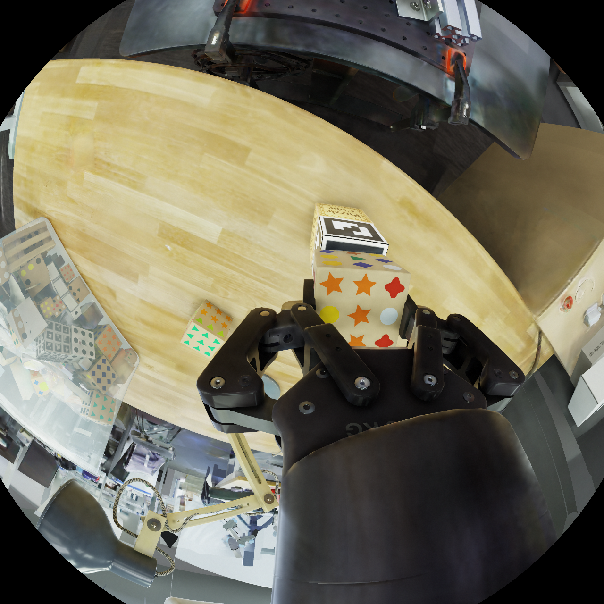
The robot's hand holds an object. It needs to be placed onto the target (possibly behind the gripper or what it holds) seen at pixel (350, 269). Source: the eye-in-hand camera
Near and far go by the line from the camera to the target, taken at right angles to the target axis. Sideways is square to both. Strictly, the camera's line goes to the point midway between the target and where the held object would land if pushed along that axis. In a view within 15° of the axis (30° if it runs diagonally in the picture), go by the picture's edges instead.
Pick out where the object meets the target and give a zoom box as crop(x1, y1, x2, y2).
crop(270, 210, 440, 380)
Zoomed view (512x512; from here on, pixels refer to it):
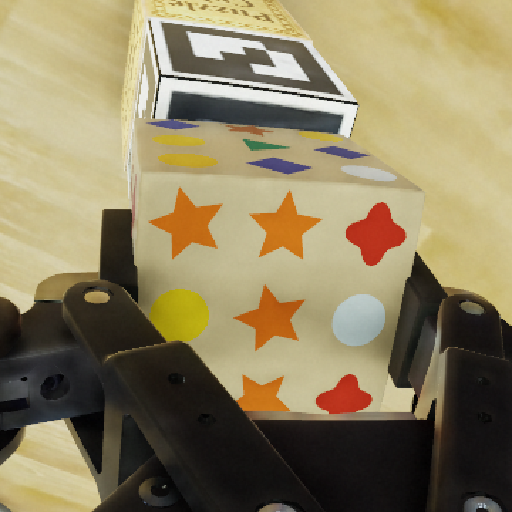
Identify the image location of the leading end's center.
(232,228)
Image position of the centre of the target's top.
(242,180)
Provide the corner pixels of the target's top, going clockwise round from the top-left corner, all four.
(158,74), (361,103), (310,270), (131,253)
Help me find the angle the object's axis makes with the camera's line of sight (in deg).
20 degrees
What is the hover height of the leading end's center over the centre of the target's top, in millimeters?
11 mm
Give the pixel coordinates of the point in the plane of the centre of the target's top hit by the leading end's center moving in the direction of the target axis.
(226,207)
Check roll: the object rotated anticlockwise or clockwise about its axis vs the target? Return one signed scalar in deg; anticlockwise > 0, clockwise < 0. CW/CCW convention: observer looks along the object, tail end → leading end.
4
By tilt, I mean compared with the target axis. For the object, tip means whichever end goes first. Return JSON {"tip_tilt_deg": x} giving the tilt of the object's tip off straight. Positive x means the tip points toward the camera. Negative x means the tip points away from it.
{"tip_tilt_deg": -14}
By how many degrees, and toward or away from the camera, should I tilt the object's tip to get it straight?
14 degrees, toward the camera.
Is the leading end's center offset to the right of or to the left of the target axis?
left
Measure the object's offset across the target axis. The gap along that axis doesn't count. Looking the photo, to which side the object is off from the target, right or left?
Left
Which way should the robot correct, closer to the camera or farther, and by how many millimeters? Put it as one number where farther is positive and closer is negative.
-7 mm
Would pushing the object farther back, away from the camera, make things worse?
Yes
